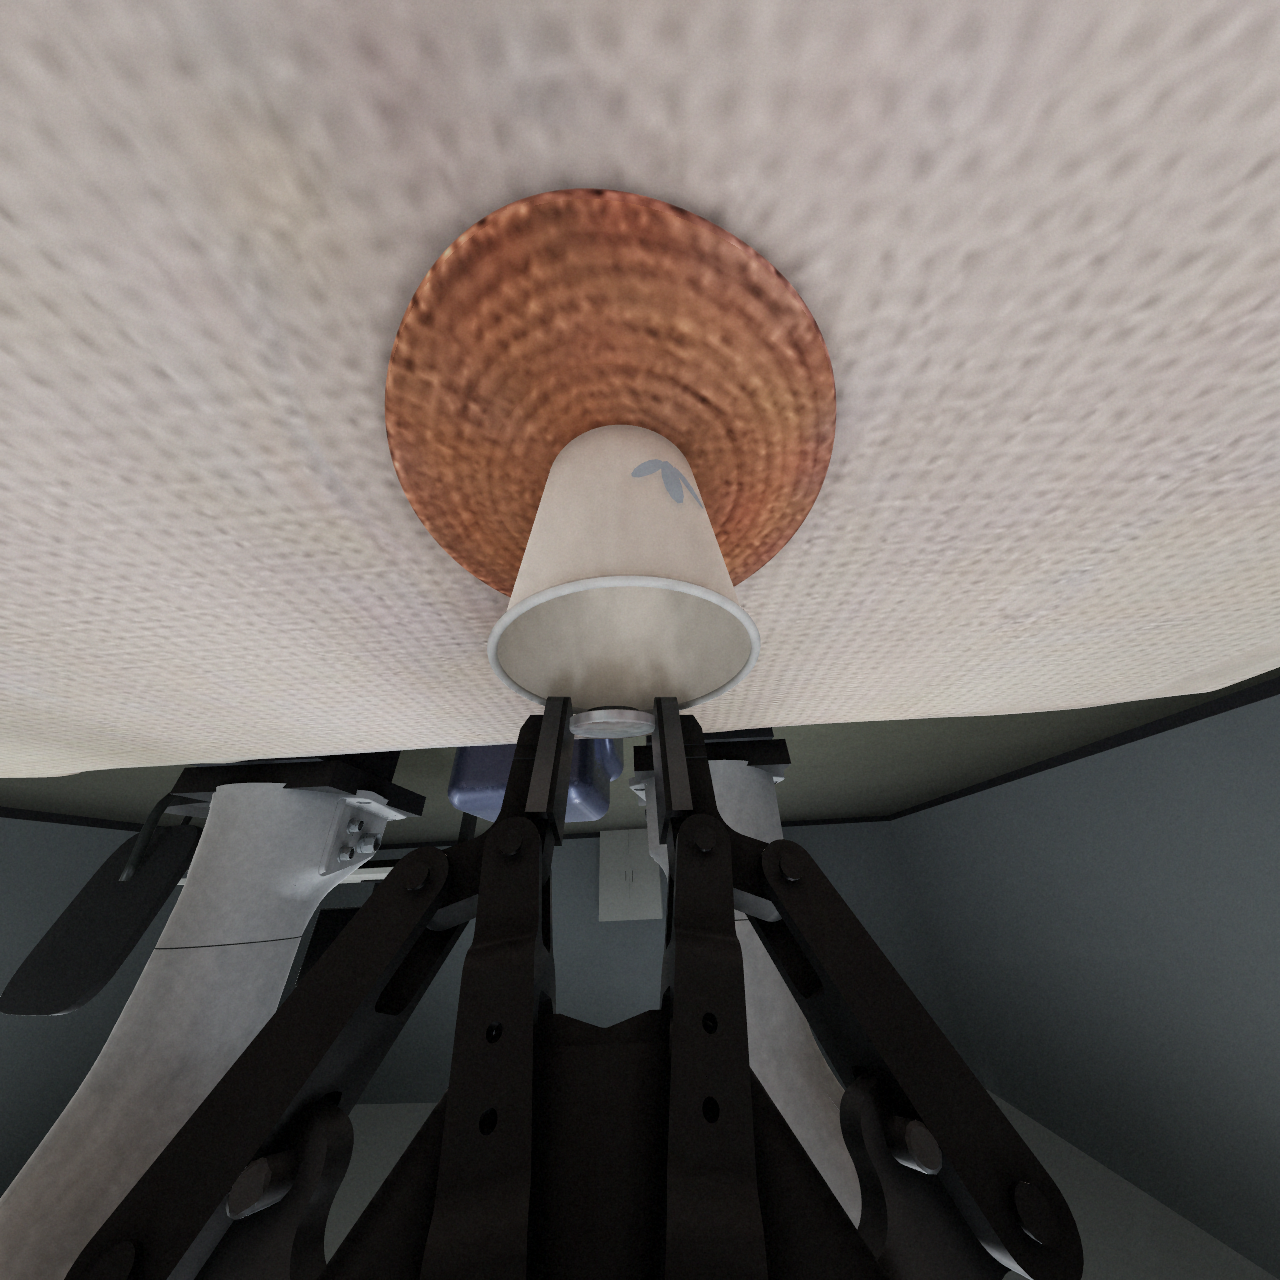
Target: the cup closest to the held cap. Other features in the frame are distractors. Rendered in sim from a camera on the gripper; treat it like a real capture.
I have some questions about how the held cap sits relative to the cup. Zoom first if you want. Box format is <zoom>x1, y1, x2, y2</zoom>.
<zoom>350, 470, 800, 920</zoom>
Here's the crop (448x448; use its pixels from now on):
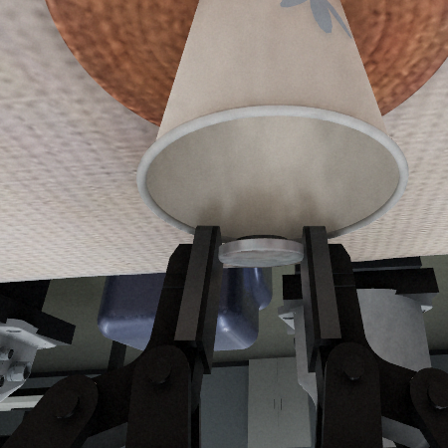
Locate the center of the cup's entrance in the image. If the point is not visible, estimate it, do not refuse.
(275, 198)
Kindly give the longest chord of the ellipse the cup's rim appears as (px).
255
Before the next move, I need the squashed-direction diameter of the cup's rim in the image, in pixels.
127
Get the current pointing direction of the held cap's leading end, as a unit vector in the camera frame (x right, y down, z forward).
[-0.03, -0.92, 0.40]
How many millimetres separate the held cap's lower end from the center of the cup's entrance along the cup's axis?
2 mm
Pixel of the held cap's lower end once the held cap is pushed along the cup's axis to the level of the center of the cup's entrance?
(261, 234)
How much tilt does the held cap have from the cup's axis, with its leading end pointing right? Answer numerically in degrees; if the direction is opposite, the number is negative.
0
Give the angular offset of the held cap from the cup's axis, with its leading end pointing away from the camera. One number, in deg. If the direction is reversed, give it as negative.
-9
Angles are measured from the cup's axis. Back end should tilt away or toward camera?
toward
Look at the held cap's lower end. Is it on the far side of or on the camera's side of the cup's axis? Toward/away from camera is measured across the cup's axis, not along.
Far side
